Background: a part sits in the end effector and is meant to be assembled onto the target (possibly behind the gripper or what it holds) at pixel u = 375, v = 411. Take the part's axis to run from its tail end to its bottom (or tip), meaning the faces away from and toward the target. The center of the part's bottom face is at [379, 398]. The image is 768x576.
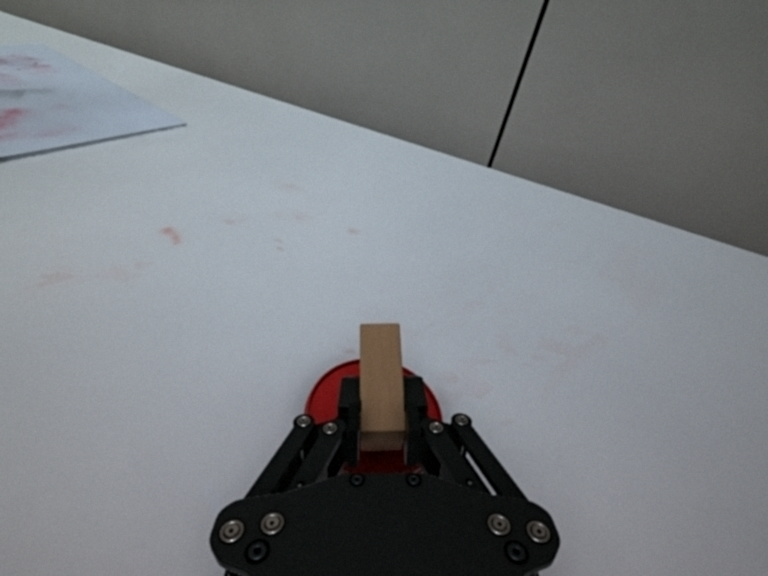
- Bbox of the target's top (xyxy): [305, 358, 442, 479]
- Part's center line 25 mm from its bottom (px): [381, 377]
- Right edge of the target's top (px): [443, 431]
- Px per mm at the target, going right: 2.2
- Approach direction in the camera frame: [-0.17, 0.76, 0.63]
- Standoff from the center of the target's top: 9.2 mm
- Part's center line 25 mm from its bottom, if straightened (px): [389, 362]
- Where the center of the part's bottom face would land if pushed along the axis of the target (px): [376, 410]
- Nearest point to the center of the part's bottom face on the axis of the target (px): [379, 399]
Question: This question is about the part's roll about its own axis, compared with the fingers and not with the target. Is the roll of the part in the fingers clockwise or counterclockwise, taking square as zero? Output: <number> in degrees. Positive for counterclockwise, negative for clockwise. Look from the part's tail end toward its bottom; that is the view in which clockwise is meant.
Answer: 1
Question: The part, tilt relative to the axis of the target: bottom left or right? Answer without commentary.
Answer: Right
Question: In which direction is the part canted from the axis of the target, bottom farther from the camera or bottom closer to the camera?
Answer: Farther
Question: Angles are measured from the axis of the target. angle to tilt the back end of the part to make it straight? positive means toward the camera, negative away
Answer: -18°
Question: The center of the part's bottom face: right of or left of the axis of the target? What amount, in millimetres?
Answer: 0.0 mm
